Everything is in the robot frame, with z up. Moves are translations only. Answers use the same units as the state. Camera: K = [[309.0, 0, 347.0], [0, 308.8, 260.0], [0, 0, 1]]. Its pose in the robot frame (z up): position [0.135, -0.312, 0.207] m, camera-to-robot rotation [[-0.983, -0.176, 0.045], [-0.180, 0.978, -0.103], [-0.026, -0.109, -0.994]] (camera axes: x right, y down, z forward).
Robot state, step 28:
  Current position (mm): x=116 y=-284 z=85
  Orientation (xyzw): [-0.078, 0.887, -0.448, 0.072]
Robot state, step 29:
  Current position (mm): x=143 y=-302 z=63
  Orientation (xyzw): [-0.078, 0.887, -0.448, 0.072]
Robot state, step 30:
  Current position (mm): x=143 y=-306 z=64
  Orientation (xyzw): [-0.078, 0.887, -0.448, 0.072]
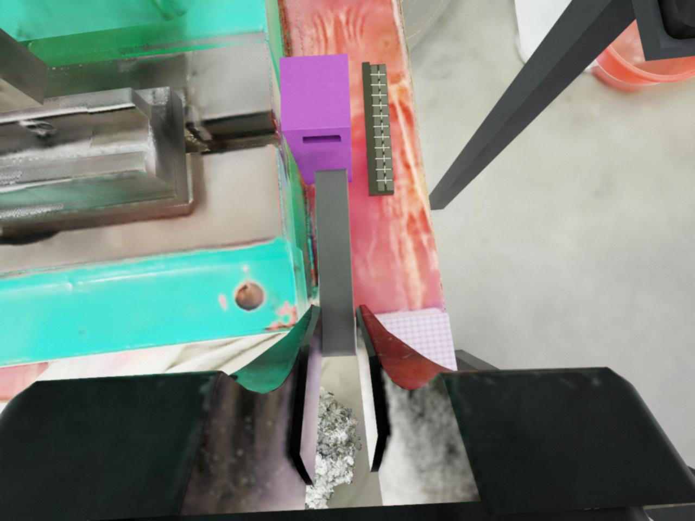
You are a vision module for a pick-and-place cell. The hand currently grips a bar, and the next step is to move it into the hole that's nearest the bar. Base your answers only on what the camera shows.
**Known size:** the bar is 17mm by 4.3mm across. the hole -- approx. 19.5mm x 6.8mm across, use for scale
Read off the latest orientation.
[-0.078, 0.887, -0.448, 0.072]
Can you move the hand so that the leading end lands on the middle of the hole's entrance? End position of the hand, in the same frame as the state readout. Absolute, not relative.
x=149 y=-317 z=73
